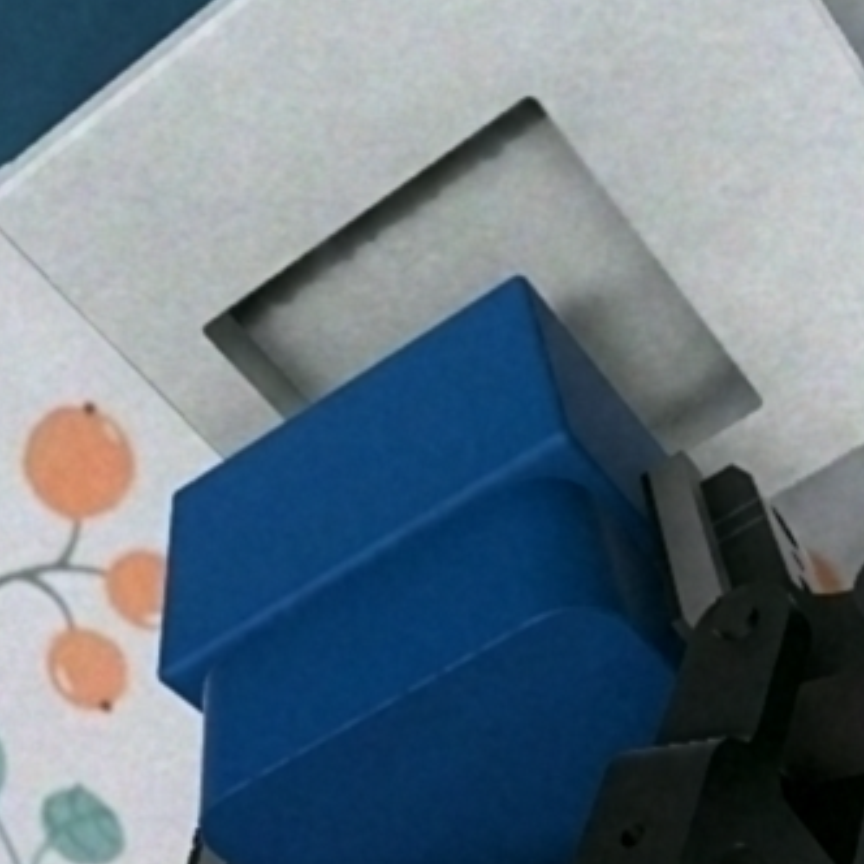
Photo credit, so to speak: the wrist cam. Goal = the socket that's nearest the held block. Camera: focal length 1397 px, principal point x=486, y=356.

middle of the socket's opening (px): x=485, y=367
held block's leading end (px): x=460, y=510
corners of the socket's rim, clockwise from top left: x=198, y=328, x=531, y=92, x=766, y=404, x=448, y=593
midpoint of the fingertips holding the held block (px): x=491, y=637
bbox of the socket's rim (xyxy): [198, 92, 766, 593]
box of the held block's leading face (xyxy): [167, 266, 729, 705]
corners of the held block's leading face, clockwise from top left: x=167, y=491, x=520, y=266, x=729, y=528, x=413, y=705
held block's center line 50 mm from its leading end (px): x=505, y=772
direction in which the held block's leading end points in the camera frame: [-0.13, -0.57, 0.81]
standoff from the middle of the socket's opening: 13.8 mm
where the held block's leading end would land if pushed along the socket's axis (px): x=463, y=462
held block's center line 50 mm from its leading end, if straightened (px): x=449, y=741

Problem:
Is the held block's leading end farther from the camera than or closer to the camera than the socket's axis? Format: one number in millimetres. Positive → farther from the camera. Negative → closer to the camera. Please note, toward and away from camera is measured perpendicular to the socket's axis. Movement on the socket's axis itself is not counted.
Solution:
18.0

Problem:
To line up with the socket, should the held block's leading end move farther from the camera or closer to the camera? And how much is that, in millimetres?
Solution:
closer, 18.0 mm

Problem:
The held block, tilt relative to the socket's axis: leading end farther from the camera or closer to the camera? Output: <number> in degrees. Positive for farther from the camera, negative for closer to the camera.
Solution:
-6

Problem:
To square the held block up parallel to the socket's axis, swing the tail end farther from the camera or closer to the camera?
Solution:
closer

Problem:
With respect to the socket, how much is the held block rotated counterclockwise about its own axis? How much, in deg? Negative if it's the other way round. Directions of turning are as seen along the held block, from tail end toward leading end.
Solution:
-3

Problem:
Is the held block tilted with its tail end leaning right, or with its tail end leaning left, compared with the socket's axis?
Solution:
right

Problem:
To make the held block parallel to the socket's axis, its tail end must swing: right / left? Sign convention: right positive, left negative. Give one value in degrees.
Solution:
-8
